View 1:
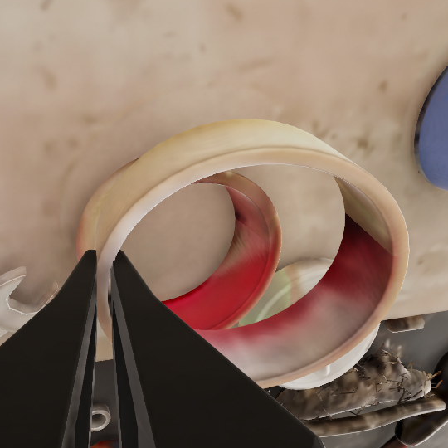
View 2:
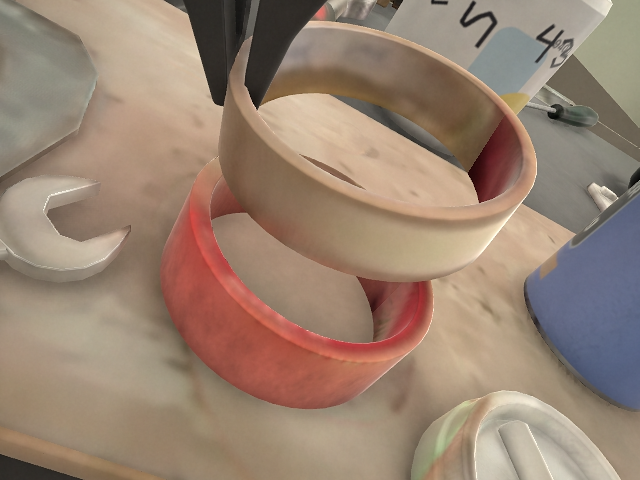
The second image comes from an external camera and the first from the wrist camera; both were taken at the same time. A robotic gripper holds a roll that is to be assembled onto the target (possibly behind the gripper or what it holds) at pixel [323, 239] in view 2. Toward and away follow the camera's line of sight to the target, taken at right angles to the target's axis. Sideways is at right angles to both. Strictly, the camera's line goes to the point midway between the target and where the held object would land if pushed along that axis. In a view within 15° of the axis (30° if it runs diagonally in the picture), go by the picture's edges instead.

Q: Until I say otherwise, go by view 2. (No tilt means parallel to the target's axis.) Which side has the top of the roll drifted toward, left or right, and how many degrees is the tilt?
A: Left, 10°
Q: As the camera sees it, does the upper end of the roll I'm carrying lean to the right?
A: No
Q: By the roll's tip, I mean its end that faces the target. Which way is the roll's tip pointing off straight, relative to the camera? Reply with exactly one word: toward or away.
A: away
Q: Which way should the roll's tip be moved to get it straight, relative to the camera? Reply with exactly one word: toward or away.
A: toward
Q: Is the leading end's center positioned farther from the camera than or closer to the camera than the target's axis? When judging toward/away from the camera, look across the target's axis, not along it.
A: farther
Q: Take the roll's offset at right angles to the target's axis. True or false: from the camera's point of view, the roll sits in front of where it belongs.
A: False
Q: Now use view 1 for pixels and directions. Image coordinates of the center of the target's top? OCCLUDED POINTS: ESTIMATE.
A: (189, 268)
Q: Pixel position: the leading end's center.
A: (223, 245)
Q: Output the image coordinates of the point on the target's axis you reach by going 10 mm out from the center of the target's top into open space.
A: (201, 282)
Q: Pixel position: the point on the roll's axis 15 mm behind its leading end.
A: (237, 274)
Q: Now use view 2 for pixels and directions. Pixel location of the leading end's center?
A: (361, 168)
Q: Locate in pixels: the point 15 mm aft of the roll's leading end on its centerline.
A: (379, 127)
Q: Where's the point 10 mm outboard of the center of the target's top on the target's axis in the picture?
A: (341, 215)
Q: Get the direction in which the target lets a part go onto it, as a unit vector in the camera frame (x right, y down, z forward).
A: [-0.48, 0.64, 0.60]
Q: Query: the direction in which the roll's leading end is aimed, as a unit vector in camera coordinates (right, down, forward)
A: [-0.26, 0.65, 0.71]
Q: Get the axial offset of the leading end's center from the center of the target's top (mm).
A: 16
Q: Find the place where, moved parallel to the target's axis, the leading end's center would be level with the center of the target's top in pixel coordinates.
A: (334, 205)
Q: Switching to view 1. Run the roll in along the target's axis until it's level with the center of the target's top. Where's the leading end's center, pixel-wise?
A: (201, 224)
